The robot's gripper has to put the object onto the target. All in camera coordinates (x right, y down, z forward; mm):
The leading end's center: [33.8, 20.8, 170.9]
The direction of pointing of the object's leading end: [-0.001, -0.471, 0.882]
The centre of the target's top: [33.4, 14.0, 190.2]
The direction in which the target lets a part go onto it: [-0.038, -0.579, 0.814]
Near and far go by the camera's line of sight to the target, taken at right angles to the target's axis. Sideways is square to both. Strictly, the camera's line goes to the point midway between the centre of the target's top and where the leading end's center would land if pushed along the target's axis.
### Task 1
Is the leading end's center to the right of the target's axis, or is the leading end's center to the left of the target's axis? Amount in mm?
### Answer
Right, 1.4 mm
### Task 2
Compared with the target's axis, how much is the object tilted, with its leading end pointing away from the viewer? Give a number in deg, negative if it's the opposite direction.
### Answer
8
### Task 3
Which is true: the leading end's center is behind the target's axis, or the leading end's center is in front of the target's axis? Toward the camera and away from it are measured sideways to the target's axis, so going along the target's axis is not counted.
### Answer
In front
